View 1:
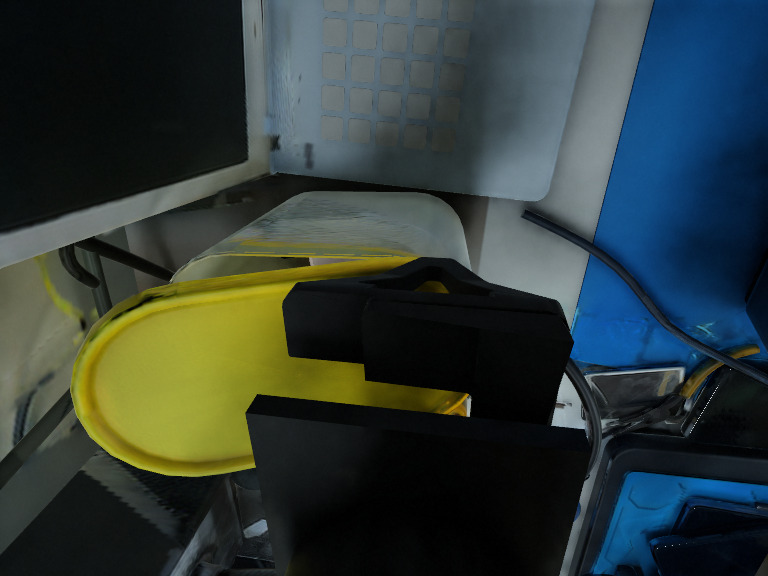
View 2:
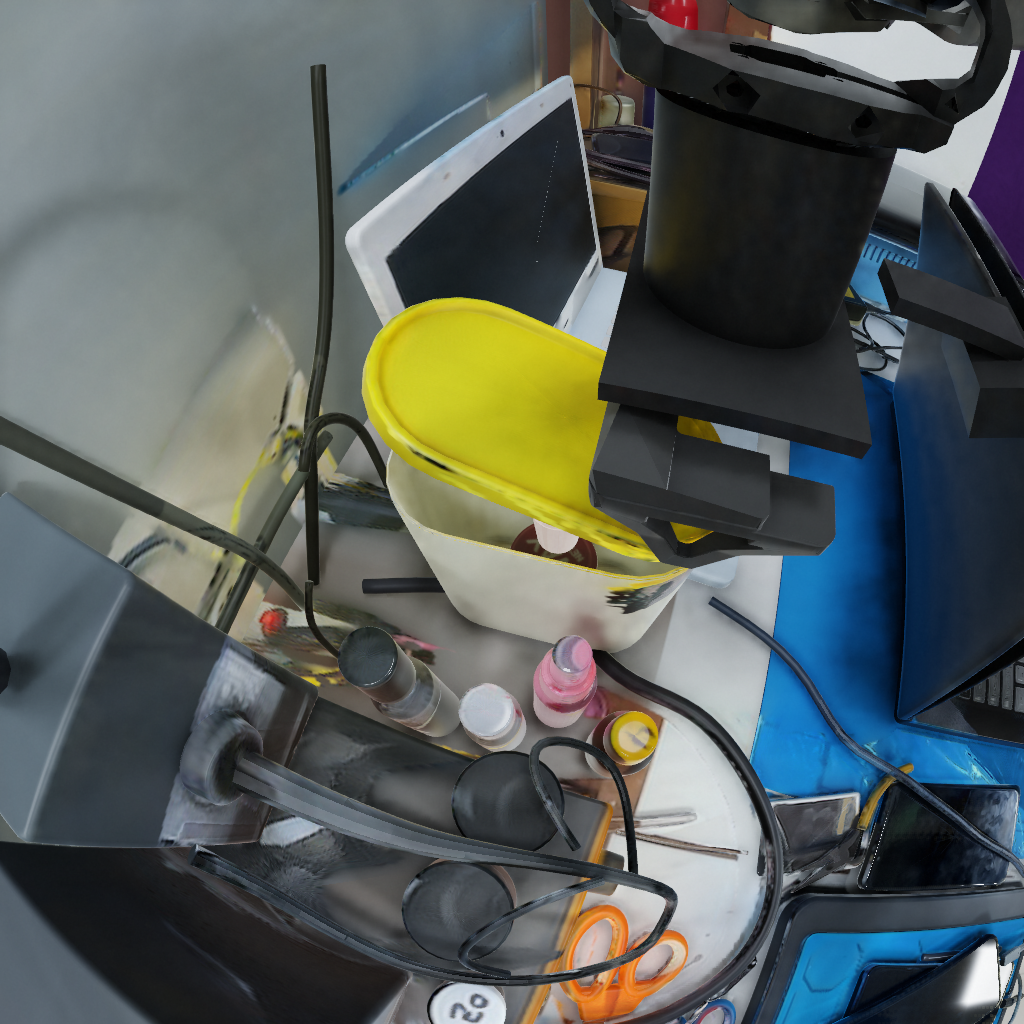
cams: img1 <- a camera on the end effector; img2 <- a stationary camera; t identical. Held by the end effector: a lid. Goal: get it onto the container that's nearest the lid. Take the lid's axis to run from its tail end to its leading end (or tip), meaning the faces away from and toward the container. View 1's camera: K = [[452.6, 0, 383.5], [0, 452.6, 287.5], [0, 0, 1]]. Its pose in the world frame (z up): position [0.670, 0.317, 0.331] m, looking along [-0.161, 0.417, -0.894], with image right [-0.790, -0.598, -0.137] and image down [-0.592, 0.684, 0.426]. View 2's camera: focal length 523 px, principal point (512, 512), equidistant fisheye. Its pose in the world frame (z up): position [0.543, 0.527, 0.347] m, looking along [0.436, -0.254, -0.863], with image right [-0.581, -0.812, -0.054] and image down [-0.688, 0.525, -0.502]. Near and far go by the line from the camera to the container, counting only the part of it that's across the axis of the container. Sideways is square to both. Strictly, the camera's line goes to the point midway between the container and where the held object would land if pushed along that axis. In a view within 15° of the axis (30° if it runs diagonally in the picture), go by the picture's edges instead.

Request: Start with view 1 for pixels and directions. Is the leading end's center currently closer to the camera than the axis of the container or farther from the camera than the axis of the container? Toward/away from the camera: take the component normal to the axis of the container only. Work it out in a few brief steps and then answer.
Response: View 1: leading end at (299, 363), container at (317, 332)
View 2: leading end at (558, 427), container at (551, 478)
Let g be the gap along the axis, d the offset away from view 1's camera, and s the offset to the right in view 1
s ≈ -0.6 mm
In view 1 it looks 14.8 mm out along the axis: 0.57 g + 0.82 d = 14.8
In view 2 it looks 21.2 mm out along the axis: 0.56 g - 0.62 d - 0.55 s = 21.2
Solving: g = 32.4 mm, d = -4.4 mm
Final answer: closer
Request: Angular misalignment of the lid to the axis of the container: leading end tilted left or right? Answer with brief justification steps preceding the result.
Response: Leading end at (299, 363)
10 mm back along its center line: (301, 377)
If it were straight, that would be at (291, 377)
The difference has a component of 8.4 px right
At about 2.5 px/mm, that's 8.4 / 2.5 = 3.4 mm
Its tail end leans asin(3.4 / 10) = 20° that way, so its leading end points left
Final answer: left
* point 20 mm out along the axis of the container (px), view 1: (305, 355)
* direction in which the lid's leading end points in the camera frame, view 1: [-0.24, -0.43, 0.87]
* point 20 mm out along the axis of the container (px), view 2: (551, 452)
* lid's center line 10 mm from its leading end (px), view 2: (567, 414)
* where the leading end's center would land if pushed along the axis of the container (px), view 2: (556, 471)
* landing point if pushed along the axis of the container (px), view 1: (319, 325)
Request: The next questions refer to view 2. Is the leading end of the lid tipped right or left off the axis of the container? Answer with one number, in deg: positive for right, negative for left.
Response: -21
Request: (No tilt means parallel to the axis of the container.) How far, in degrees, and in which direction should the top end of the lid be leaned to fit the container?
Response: 21° to the left
